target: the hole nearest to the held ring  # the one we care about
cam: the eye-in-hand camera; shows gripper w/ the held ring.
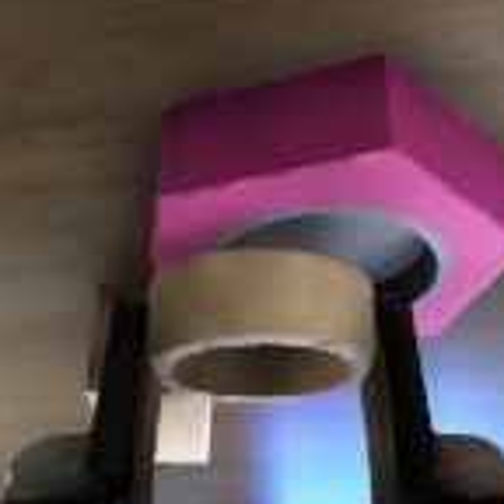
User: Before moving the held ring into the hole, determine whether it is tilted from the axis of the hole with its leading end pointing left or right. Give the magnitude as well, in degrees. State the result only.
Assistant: 0°
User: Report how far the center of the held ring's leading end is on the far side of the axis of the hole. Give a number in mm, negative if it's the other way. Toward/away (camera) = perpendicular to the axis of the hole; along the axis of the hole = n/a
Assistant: -4
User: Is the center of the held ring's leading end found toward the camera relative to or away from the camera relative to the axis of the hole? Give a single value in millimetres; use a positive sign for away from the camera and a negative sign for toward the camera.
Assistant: -4
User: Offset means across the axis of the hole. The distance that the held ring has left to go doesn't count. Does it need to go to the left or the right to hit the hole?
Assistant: right
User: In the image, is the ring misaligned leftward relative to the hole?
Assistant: Yes
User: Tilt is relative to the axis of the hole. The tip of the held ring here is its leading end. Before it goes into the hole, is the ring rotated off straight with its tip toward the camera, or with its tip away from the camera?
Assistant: It's rotated with its tip toward the camera.
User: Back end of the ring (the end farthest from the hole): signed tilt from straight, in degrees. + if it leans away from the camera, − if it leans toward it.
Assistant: 6°
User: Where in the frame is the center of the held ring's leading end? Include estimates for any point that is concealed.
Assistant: [260, 296]
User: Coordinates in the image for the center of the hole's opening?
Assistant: [323, 279]
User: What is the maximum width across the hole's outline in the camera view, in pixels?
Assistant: 227 px
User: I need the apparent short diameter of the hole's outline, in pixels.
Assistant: 115 px
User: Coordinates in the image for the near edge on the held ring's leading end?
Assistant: [253, 245]
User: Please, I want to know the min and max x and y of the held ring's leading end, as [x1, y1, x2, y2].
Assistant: [147, 246, 372, 333]
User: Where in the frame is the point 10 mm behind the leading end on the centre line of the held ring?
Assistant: [261, 348]
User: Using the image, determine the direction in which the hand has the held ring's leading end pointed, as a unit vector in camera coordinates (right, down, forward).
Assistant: [-0.02, -0.94, 0.35]
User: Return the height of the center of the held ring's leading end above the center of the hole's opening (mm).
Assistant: 6 mm
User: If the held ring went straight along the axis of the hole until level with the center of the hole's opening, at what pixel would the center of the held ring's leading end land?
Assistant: [260, 270]
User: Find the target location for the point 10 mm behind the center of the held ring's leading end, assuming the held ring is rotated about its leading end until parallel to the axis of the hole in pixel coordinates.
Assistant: [260, 346]
